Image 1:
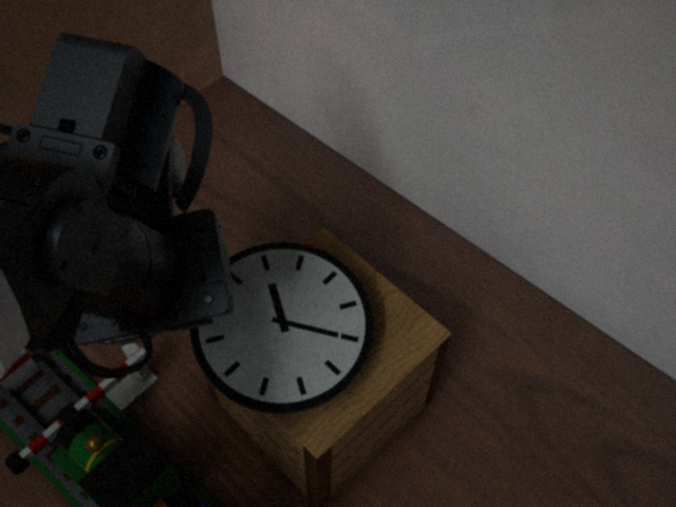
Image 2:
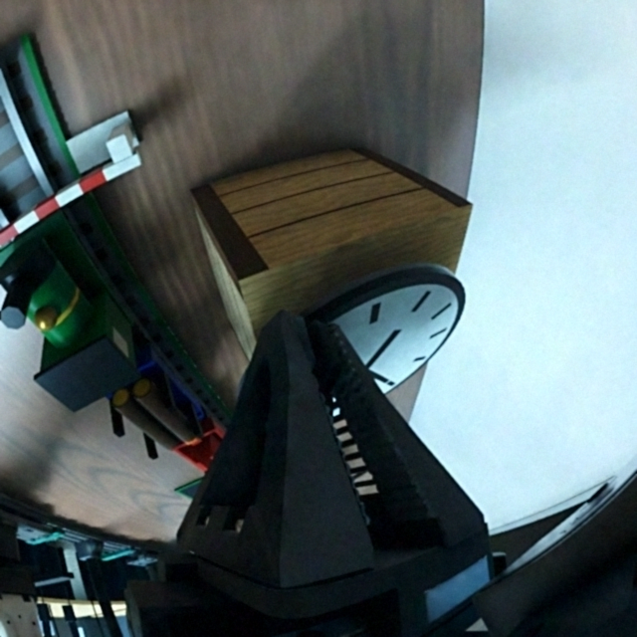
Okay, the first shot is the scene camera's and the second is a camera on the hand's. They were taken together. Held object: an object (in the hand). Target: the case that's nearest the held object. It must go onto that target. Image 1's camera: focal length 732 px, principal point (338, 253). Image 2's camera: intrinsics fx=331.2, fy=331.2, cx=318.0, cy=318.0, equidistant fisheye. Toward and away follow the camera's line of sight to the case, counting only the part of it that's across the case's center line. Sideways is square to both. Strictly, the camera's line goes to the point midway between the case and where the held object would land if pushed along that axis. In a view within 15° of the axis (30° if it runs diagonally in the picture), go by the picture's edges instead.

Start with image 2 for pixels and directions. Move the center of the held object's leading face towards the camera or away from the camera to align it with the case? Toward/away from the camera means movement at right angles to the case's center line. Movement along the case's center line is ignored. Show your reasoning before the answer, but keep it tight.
Image 2: leading end at (357, 359), case at (371, 329)
Image 1: leading end at (282, 325), case at (320, 330)
Let g be the gap along the axis, d the offset away from image 2's camera, and s the offset to the right in image 2
s ≈ -17.3 mm
In image 2 it looks 7.4 mm out along the axis: 0.86 g + 0.51 d + 0.02 s = 7.4
In image 1 it looks -28.3 mm across the axis (right is positive): 0.94 d + 0.35 s = -28.3
Solving: g = 23.0 mm, d = -23.7 mm
Answer: away

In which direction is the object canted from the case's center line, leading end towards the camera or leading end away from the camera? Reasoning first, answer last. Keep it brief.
If it were straight, the object would be seen about 62° from end-on
It's seen about 68° from end-on
Its rear end leans 68 - 62 = 6° away from the camera, so its leading end points towards the camera
Answer: towards

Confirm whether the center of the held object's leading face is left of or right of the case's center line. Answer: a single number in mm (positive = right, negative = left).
-17.3

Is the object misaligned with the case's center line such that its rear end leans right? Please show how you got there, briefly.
Leading end at (357, 359)
10 mm back along its center line: (367, 374)
If it were straight, that would be at (368, 373)
The difference has a component of 1.9 px left
At about 1.92 px/mm, that's 1.9 / 1.92 = 1.0 mm
Its rear end leans asin(1.0 / 10) = 6° that way, so its leading end points right
Answer: no
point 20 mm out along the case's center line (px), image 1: (320, 317)
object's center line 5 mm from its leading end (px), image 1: (282, 322)
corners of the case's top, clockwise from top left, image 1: (188, 328), (324, 226), (452, 333), (316, 460)
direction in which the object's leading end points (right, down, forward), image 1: [-0.07, 0.47, 0.88]
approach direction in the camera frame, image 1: [-0.01, 0.58, 0.81]
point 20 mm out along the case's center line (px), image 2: (390, 351)
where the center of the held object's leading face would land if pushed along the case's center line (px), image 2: (335, 331)
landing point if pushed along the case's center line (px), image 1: (284, 340)
